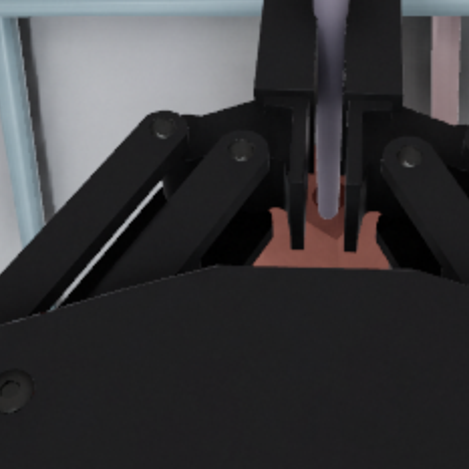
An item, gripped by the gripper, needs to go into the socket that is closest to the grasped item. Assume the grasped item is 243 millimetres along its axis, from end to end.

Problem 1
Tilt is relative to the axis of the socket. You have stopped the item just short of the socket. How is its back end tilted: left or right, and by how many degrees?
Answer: Right, 3.6°
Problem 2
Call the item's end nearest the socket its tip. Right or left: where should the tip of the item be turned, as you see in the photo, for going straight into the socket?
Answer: right
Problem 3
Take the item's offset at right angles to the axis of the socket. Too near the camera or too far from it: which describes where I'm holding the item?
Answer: Too near the camera.
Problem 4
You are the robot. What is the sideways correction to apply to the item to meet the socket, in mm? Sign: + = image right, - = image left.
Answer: +0.8 mm
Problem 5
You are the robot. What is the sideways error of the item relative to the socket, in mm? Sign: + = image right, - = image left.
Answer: -0.8 mm
